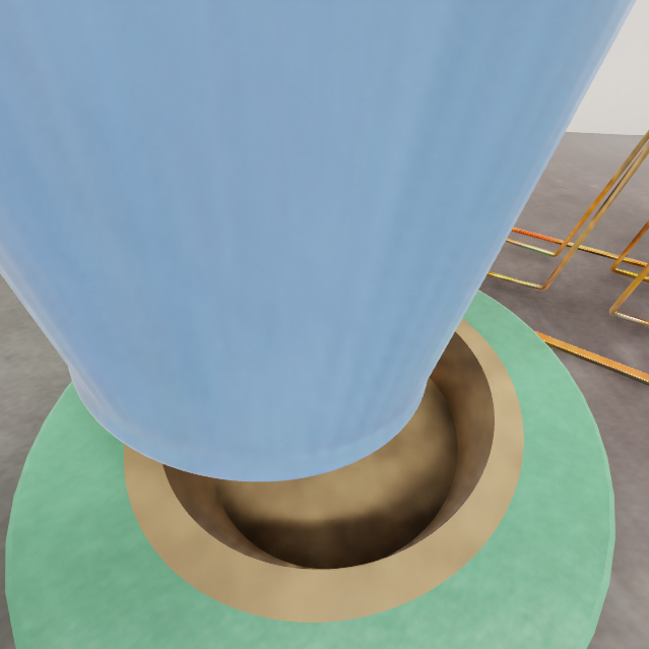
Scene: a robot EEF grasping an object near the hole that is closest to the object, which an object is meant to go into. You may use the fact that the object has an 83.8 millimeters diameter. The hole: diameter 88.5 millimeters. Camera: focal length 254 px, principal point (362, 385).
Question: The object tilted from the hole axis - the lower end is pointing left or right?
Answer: Left
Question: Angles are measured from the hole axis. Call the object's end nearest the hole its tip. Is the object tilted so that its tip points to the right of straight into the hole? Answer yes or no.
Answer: no
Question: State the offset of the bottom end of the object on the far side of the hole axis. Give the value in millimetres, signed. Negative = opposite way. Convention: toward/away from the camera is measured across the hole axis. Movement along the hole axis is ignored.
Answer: +13.0
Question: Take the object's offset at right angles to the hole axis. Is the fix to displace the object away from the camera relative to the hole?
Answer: No
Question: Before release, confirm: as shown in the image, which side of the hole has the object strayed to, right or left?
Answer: Left
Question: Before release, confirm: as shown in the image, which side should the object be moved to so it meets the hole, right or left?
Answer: Right
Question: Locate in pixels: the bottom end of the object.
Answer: (284, 325)
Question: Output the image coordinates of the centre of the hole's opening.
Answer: (334, 377)
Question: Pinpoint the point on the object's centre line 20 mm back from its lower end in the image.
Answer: (286, 253)
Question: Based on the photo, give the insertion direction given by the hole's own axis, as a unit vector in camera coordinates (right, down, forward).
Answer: [-0.04, 0.58, 0.81]
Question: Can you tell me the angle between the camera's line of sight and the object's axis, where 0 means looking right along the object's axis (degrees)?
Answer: 48
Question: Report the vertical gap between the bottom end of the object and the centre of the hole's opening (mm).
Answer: 10.0
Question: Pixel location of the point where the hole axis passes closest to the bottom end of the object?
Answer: (331, 353)
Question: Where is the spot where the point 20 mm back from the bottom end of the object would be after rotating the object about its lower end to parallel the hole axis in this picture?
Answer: (263, 251)
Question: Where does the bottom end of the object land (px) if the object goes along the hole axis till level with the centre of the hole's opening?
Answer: (291, 350)
